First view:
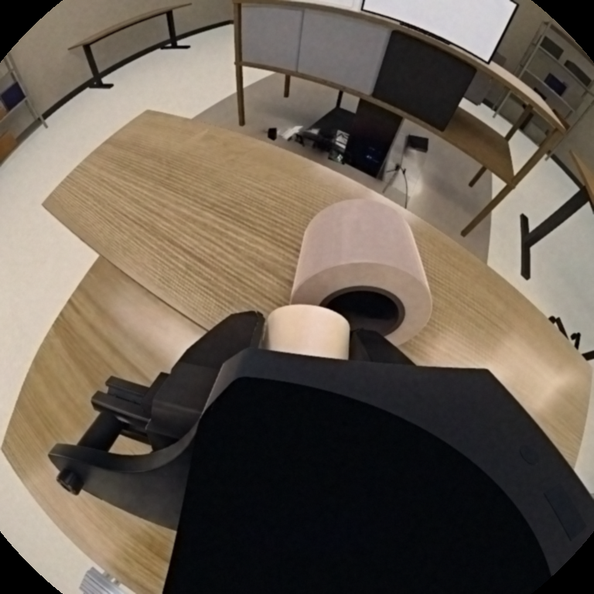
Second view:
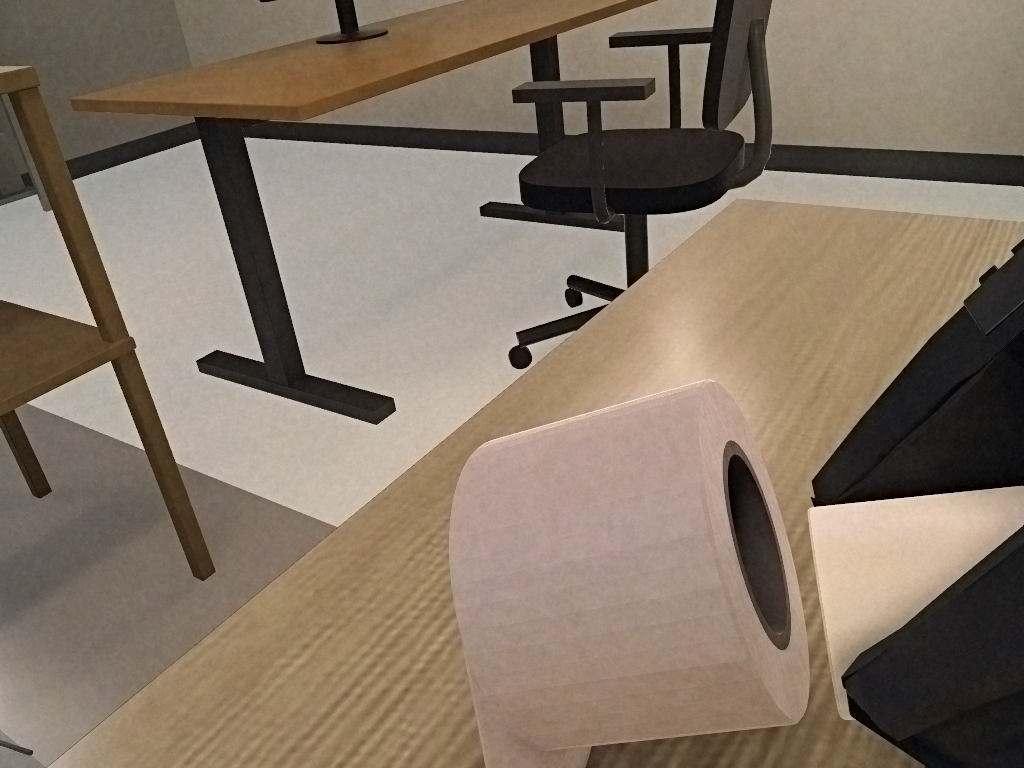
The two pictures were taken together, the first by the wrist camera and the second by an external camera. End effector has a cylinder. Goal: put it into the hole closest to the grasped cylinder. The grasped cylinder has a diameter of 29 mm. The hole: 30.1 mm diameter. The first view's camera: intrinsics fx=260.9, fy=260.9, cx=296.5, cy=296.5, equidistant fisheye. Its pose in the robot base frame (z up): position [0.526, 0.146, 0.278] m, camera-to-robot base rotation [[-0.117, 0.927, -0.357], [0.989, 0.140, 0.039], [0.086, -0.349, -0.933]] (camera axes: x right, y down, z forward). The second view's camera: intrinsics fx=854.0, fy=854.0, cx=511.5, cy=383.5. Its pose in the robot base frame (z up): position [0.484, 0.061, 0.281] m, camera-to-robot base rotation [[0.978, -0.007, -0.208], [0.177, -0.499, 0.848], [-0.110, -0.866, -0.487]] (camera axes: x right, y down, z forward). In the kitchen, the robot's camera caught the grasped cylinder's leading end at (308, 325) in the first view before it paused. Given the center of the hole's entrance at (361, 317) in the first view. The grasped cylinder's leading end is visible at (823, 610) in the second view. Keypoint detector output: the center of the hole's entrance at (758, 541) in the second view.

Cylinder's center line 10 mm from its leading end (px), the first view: (305, 351)
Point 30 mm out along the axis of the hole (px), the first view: (360, 388)
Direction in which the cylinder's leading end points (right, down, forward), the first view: [0.13, -0.84, 0.53]
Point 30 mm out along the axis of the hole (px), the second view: (952, 503)
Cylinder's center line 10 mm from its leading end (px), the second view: (899, 605)
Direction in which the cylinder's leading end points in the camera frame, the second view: [-0.93, 0.15, 0.32]
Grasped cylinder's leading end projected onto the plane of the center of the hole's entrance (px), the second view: (753, 621)
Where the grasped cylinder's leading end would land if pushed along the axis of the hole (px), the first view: (311, 303)

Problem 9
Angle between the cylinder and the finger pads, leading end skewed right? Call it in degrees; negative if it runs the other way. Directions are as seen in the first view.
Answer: +2

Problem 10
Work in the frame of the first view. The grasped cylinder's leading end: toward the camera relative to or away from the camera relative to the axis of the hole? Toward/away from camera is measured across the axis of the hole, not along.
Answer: Toward

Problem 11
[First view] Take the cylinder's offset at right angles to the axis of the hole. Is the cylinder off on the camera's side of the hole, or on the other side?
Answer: the camera's side

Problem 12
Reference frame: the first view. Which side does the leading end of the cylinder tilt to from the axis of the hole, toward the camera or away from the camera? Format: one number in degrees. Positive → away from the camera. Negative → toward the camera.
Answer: -9

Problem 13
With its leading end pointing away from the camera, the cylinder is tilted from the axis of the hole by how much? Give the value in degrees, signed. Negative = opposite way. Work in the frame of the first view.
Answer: -9

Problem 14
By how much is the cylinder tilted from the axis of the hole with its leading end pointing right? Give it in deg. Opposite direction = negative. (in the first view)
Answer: 0

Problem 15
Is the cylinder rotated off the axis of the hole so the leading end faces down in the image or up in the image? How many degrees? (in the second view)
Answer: Up, 6°
